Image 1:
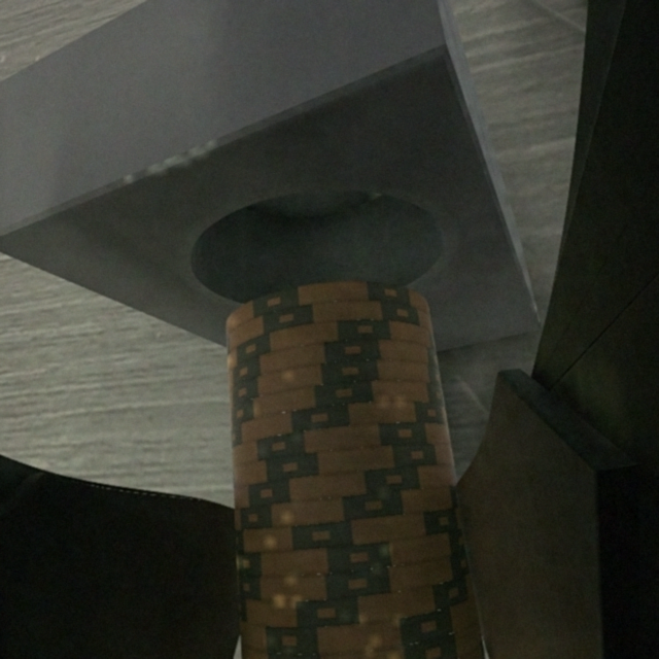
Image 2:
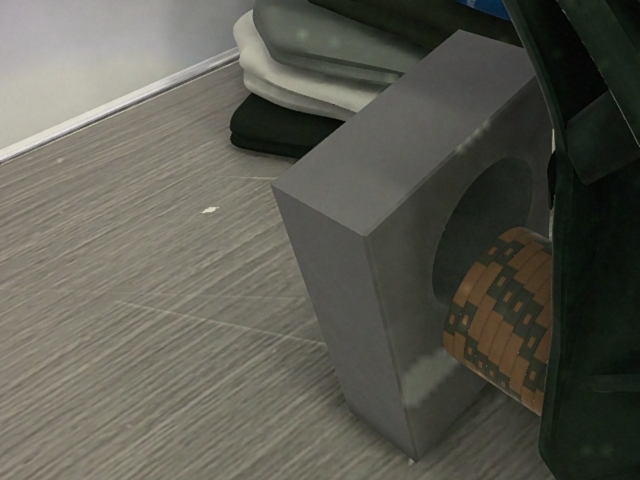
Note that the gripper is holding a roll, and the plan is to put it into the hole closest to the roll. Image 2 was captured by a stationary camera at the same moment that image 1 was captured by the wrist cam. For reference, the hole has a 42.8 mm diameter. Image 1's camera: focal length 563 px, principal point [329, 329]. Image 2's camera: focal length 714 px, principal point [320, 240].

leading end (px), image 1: [327, 320]
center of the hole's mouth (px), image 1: [318, 262]
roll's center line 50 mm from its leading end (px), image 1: [355, 600]
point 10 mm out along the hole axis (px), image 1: [323, 316]
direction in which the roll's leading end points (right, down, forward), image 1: [-0.10, -0.95, 0.30]
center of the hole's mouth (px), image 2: [485, 234]
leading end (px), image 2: [489, 292]
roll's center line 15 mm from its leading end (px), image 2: [538, 321]
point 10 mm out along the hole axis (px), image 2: [518, 251]
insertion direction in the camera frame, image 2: [-0.69, -0.41, 0.59]
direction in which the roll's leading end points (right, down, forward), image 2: [-0.69, -0.45, 0.57]
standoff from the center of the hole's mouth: 5 mm
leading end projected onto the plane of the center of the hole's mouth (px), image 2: [474, 284]
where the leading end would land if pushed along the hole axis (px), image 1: [325, 297]
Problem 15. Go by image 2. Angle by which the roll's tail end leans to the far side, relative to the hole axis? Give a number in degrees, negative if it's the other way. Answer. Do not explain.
+1
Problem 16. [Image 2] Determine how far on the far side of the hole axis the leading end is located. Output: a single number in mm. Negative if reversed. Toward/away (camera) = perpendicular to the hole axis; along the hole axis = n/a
+9
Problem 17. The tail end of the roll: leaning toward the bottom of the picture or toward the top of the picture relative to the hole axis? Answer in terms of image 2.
down
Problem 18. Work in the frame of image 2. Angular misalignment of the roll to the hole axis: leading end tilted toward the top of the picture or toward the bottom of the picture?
up
